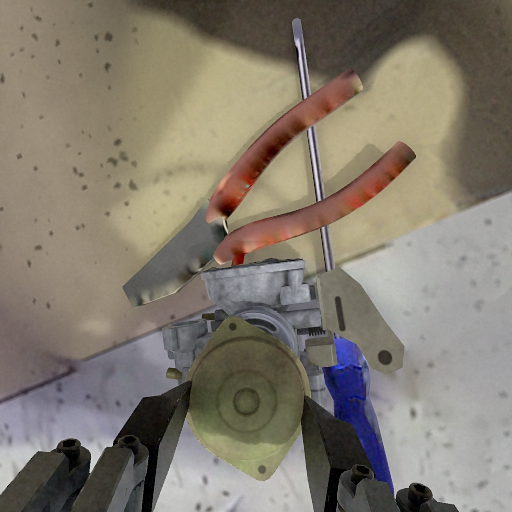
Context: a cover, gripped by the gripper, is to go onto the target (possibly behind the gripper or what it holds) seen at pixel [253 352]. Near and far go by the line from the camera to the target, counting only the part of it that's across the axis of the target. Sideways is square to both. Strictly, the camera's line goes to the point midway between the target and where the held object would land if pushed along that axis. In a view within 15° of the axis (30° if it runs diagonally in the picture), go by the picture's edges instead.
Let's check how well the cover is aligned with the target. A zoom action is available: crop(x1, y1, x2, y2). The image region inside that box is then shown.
crop(110, 242, 380, 512)
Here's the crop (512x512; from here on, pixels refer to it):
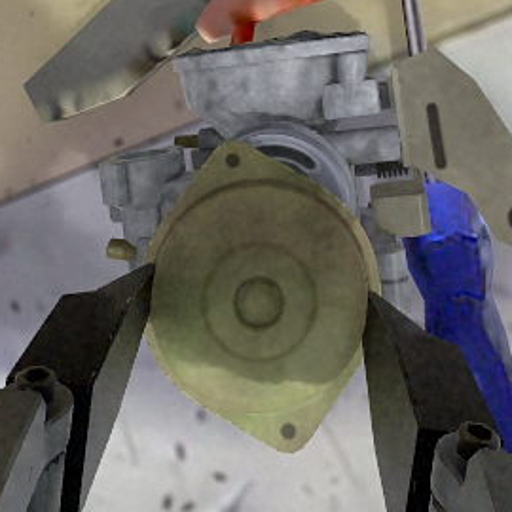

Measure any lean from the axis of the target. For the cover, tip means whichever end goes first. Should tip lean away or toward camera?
toward

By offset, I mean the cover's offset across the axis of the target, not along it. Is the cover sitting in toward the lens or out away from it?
out

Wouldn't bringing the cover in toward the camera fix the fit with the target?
Yes
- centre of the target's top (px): [272, 208]
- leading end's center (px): [260, 291]
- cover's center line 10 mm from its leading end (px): [259, 300]
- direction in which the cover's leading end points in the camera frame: [-0.01, 0.16, 0.99]

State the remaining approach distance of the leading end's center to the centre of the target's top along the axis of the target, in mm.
Hard to tell from nearly end-on: about 2 to 20 mm. A side view would help.
